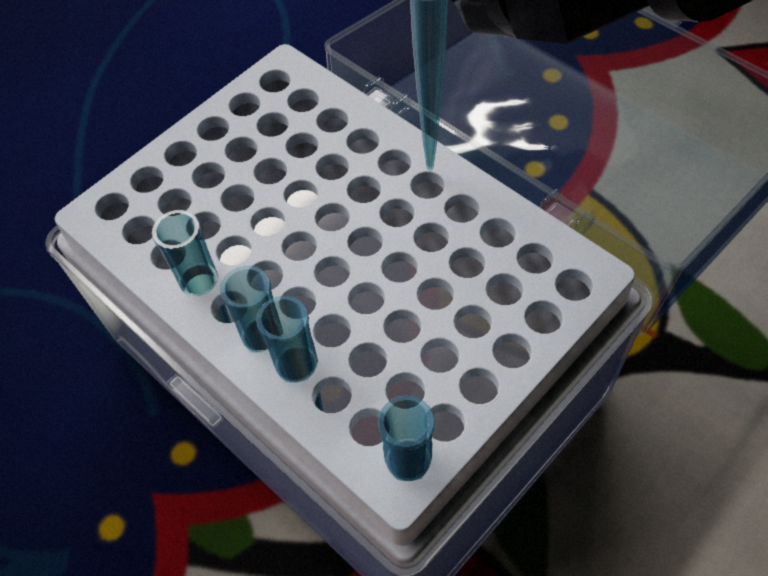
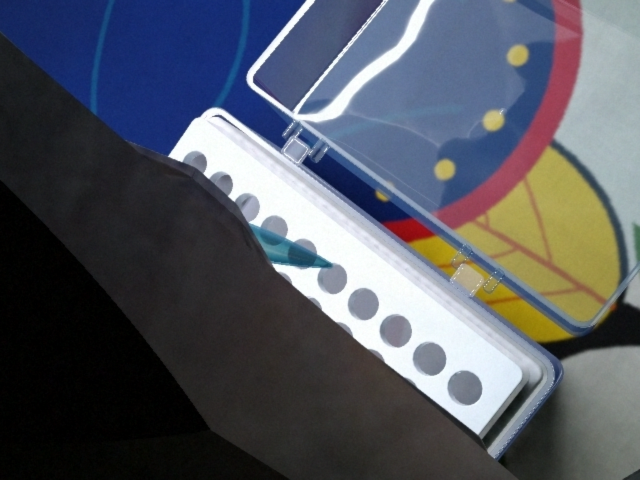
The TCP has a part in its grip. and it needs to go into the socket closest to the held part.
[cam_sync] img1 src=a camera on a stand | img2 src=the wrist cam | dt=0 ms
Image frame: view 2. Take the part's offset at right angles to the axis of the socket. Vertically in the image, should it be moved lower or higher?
Lower
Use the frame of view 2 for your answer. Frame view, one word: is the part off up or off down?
up
